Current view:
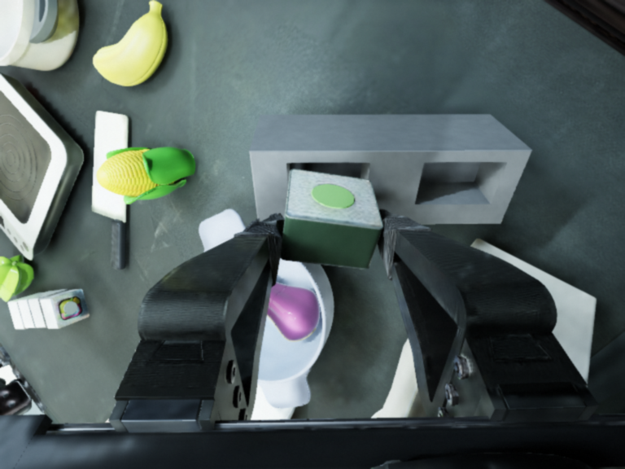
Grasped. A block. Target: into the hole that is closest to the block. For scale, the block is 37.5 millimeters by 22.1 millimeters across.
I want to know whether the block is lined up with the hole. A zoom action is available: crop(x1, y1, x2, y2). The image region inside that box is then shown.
crop(230, 130, 420, 320)
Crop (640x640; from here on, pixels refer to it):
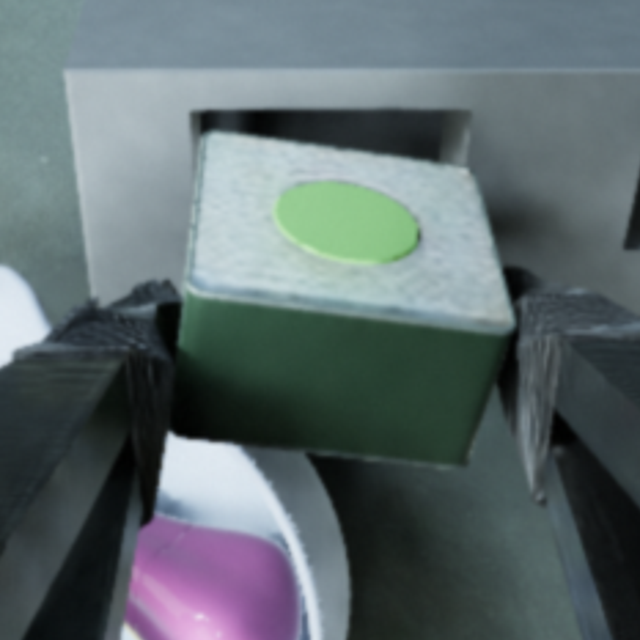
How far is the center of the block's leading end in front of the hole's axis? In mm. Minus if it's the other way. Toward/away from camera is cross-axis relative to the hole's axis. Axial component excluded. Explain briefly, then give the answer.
Leading end at x=325, y=214, hole at x=328, y=183
Gap along the axis ≈ 8.0 mm
Pushed straight in, it lands at x=323, y=185
Its miss has a component of 1.8 px away from the viewer
Scale that way ≈ 5.95 px/mm
Offset = 1.8 / 5.95 = 0.3 mm
So: -0.3
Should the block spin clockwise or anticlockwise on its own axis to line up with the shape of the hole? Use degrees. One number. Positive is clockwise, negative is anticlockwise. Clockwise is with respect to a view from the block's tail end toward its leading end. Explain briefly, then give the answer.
Across its leading end, its midline runs from x=194, y=197 to x=454, y=232
Matched to the hole, that would run from x=193, y=214 to x=457, y=215
So it's rolled about 9° clockwise
So: -9
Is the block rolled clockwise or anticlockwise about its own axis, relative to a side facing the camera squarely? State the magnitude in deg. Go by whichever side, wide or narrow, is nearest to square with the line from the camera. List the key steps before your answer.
Across its leading end, its midline runs from x=194, y=197 to x=454, y=232
Square to the camera, that would run from x=194, y=223 to x=458, y=205
So it's rolled about 13° clockwise
So: Clockwise, 13 deg
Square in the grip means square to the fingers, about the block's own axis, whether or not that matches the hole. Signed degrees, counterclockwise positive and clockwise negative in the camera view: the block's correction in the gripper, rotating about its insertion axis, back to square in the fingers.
9°
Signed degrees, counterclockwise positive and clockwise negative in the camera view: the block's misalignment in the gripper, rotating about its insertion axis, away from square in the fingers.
-9°
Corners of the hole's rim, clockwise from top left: x=189, y=109, x=472, y=108, x=455, y=251, x=196, y=252
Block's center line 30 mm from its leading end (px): x=334, y=344
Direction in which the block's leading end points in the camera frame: [0.00, -0.61, 0.79]
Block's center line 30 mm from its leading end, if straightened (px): x=336, y=347
